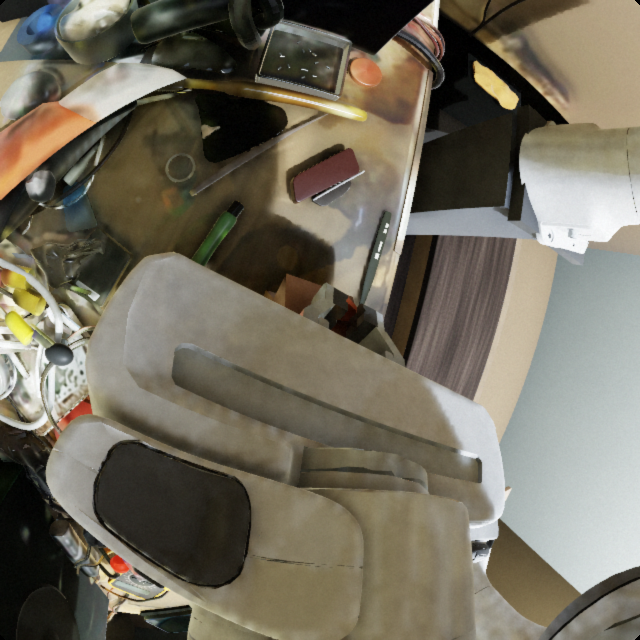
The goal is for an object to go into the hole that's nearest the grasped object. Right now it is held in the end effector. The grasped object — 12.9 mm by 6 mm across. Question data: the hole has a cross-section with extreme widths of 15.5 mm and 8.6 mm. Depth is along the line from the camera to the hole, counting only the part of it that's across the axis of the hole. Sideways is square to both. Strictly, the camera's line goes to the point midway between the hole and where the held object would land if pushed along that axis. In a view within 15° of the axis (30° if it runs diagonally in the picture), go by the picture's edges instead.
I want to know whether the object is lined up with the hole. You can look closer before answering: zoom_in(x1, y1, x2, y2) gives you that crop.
zoom_in(270, 270, 370, 370)
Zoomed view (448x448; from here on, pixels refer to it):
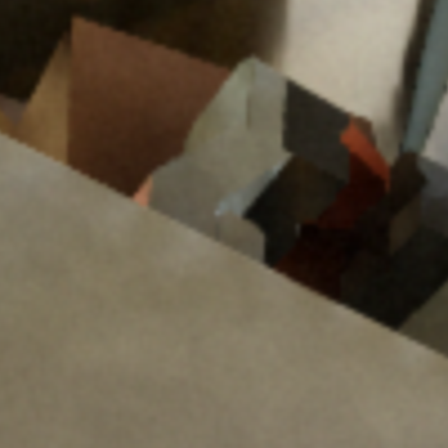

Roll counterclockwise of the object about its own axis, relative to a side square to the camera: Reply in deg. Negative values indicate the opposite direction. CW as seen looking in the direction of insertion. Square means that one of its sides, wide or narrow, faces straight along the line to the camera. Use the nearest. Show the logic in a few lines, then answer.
Across its leading end, its midline runs from [271, 185] to [350, 223]
Square to the camera, that would run from [275, 176] to [347, 232]
So it's rolled about 21° counterclockwise
=> 21

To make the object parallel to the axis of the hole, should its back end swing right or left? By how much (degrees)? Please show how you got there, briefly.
Leading end at [311, 204]
10 mm back along its center line: [349, 155]
If it were straight, that would be at [348, 154]
The difference has a component of 2.2 px right
At about 7.61 px/mm, that's 2.2 / 7.61 = 0.3 mm
Its back end leans asin(0.3 / 10) = 2° that way, so its leading end points left
=> left, 2 degrees

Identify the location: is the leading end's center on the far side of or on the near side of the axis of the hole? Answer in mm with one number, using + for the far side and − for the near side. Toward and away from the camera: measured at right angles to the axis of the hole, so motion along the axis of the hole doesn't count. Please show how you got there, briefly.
Leading end at [311, 204], hole at [329, 250]
Gap along the axis ≈ 3.0 mm
Pushed straight in, it lands at [301, 219]
Its miss has a component of 8.3 px to the far side
Scale that way ≈ 4.3 px/mm
Offset = 8.3 / 4.3 = 1.9 mm
=> 1.9

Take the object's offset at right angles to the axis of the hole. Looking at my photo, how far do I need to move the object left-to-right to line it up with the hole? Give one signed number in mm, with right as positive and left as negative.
+5.6 mm

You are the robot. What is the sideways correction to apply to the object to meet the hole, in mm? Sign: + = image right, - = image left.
+5.6 mm

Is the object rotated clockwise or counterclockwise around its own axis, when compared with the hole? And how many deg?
clockwise, 9 degrees

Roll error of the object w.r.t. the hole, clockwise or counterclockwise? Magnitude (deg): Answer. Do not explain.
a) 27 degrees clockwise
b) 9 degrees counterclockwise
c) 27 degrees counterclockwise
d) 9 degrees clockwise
d

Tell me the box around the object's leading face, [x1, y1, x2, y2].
[271, 177, 351, 234]

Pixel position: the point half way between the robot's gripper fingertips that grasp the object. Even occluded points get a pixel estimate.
[345, 154]

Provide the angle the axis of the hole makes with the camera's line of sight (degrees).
54 degrees

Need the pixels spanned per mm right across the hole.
7.4

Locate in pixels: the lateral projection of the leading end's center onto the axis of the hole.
[339, 235]
